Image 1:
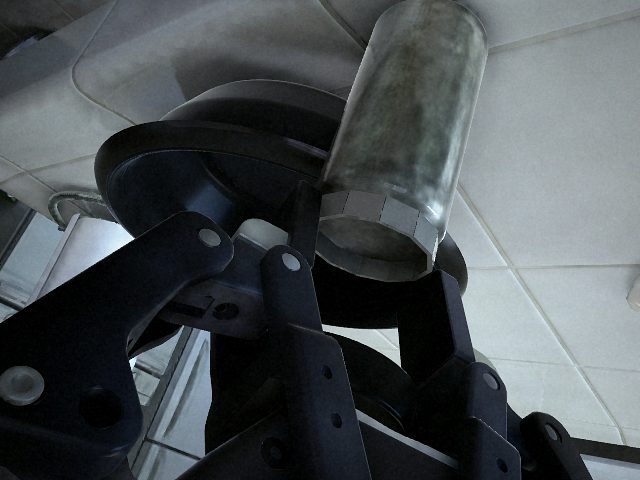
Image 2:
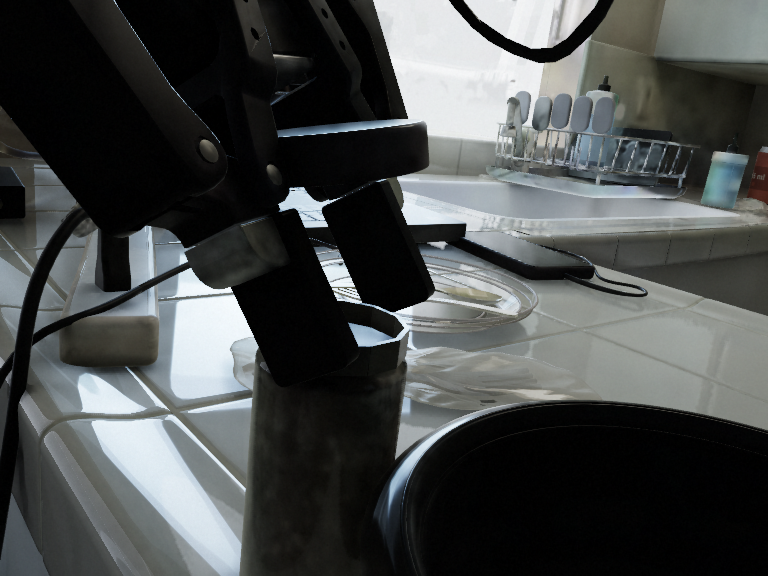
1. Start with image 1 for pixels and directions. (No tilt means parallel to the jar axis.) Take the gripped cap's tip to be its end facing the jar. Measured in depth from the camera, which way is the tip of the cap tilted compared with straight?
Away from the camera

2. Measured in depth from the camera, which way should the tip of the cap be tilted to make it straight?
Toward the camera

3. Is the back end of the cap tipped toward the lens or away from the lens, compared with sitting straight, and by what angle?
Toward the lens, 12°

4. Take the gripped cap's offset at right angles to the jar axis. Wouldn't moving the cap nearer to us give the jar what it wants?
No

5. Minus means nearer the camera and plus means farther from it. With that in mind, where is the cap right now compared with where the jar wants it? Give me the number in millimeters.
-3.0 mm

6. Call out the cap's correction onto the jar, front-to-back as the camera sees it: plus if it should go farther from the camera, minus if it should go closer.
+3.0 mm
